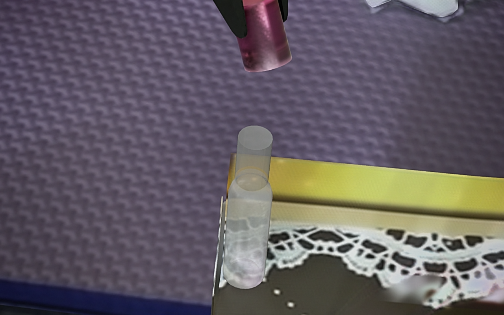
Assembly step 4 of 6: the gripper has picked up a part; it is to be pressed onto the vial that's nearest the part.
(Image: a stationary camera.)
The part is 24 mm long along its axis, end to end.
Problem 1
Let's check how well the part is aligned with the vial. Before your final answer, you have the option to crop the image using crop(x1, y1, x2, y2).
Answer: crop(130, 0, 400, 270)
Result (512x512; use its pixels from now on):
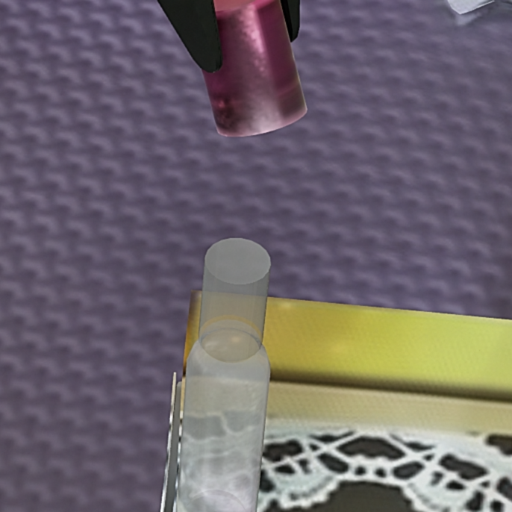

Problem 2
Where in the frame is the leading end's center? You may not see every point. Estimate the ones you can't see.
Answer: (262, 120)

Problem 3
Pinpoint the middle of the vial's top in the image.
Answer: (237, 260)

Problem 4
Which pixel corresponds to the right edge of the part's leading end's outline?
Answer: (307, 110)

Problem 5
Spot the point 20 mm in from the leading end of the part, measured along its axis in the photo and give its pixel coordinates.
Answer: (236, 16)

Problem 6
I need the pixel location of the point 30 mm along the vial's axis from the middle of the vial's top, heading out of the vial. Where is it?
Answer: (249, 144)

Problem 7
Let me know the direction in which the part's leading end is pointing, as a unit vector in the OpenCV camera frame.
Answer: [0.24, 0.92, 0.31]

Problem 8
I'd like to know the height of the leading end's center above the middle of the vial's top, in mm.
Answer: 35.9 mm

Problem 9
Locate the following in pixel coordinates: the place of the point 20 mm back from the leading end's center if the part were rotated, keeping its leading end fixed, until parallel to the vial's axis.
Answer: (270, 37)

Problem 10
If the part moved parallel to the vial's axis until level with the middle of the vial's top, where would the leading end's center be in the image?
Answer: (248, 260)

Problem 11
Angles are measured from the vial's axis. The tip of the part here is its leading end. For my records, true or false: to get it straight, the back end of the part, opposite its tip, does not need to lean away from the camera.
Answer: True

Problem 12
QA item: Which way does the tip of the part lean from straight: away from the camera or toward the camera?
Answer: The tip leans 26° toward the camera.

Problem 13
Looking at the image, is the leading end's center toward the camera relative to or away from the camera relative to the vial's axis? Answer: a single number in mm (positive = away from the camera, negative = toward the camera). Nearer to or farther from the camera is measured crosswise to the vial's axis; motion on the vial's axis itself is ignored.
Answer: +0.4

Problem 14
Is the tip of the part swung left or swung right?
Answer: It's swung right.
